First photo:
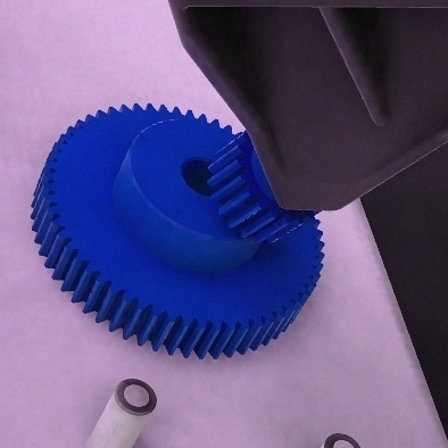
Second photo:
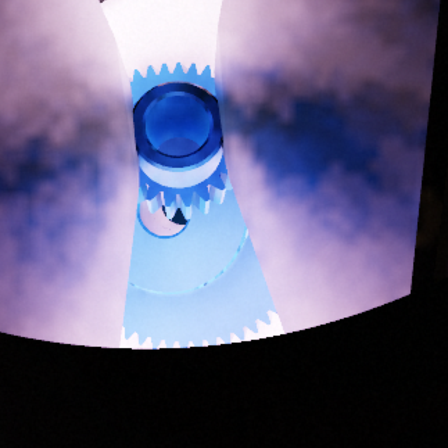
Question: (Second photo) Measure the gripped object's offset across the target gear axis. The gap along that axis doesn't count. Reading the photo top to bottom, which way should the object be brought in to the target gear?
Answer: Toward the bottom

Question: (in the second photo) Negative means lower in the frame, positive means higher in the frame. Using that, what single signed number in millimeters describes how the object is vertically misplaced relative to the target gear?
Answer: +9.6 mm

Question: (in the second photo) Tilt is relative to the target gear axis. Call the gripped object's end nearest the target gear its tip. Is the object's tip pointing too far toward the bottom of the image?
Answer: Yes

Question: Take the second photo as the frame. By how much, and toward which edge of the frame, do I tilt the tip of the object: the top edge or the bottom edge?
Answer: 17° toward the top edge

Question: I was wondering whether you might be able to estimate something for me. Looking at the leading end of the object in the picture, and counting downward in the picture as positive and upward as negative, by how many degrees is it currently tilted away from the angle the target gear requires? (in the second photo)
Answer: +17°

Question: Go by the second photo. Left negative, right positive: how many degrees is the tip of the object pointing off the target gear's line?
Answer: -9°

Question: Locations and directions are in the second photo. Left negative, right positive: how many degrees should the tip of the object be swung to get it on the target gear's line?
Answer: 9°

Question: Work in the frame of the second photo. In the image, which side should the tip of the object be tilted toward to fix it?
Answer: Right

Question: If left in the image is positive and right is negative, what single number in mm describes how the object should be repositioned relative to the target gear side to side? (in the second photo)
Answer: +4.1 mm

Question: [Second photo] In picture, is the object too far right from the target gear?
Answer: Yes
